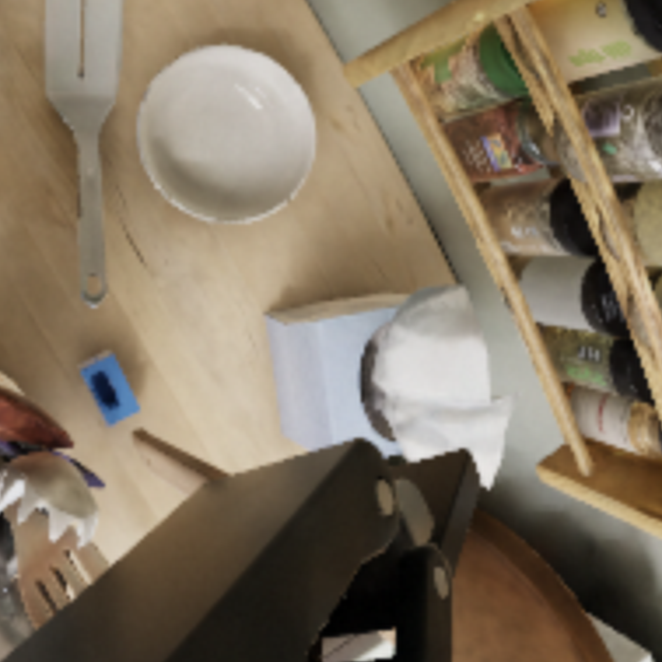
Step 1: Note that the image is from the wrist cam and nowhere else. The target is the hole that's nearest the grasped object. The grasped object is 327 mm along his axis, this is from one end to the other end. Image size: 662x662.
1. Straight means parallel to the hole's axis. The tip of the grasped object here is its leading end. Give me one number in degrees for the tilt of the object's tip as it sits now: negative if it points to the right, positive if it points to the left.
+6°
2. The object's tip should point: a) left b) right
b
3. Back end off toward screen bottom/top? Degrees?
Toward screen top, 4°
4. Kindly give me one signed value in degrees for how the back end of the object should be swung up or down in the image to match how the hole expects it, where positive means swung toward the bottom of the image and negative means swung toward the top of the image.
+4°
